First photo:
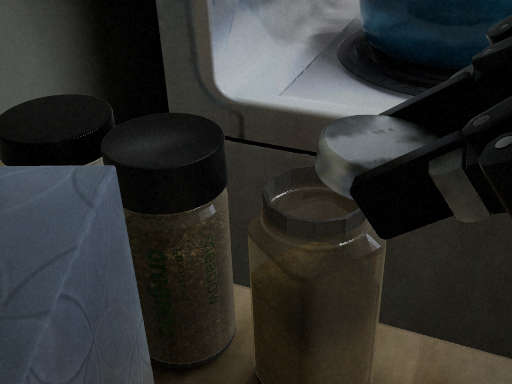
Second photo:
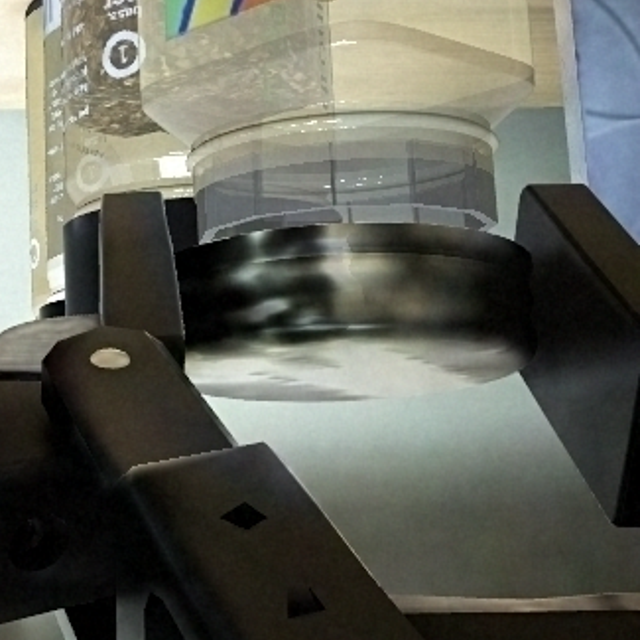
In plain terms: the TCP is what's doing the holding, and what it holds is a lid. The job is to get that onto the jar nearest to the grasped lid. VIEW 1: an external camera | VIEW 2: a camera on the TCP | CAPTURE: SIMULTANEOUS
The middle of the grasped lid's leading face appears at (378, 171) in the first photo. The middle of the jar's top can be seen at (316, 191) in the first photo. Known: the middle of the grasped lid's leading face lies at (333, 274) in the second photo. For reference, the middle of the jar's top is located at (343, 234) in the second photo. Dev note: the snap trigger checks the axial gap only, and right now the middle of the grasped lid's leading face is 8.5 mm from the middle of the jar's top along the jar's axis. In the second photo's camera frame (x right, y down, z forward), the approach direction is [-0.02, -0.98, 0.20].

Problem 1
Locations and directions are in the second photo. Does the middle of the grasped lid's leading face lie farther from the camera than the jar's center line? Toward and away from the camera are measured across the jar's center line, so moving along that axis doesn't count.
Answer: No
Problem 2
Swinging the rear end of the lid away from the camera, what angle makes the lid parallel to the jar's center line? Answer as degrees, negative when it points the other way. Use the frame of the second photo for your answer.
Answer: +5
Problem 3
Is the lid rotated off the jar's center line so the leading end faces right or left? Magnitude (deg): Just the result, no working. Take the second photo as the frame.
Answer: Left, 1 degree
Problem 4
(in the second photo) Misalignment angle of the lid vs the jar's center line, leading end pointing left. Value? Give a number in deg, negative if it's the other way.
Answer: +1
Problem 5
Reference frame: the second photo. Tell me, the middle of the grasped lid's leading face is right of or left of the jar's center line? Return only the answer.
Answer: Left
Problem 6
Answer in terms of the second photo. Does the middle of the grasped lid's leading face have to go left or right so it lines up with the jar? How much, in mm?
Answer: Right, 2 mm
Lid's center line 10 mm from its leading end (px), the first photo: (383, 145)
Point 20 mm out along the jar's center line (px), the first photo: (318, 140)
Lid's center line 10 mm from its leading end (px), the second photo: (339, 358)
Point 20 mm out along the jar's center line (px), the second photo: (352, 387)
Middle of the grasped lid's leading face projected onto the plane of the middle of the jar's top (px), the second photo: (329, 203)
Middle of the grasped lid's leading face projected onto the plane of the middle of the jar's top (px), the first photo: (376, 191)
